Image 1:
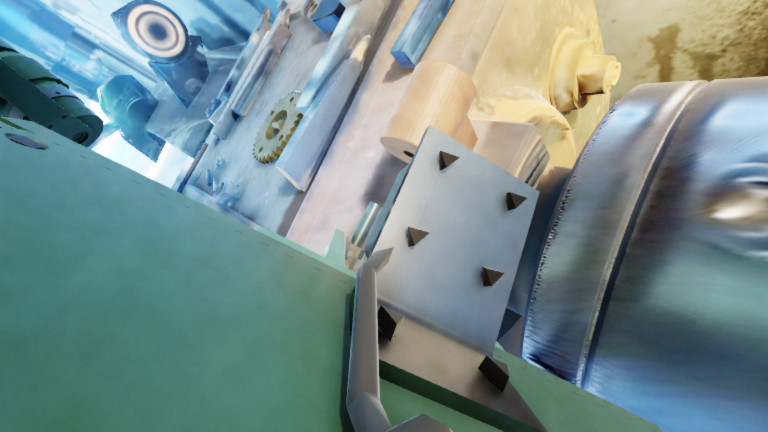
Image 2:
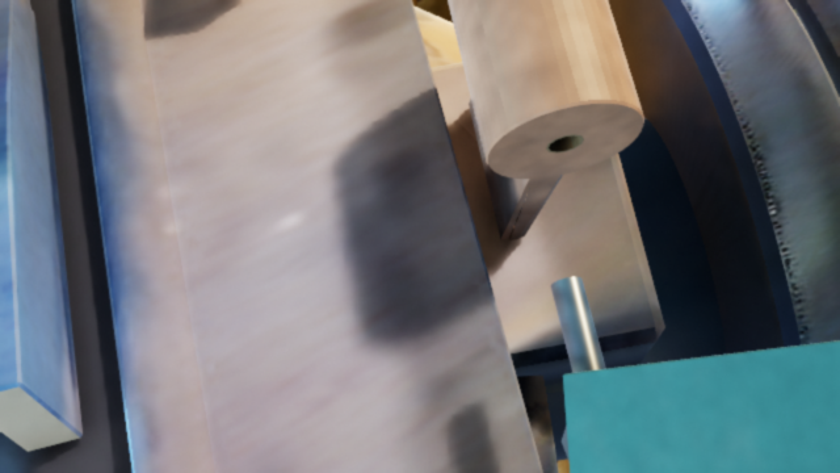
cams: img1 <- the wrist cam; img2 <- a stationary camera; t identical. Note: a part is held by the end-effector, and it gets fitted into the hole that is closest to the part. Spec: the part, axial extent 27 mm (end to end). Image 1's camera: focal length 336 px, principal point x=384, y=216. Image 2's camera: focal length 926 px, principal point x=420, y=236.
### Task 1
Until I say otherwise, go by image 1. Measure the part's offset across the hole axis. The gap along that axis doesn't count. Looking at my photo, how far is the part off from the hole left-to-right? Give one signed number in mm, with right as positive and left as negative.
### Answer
-4.0 mm

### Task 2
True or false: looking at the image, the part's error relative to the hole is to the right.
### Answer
False

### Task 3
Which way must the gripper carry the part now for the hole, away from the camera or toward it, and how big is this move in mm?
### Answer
Toward the camera, 5.2 mm.
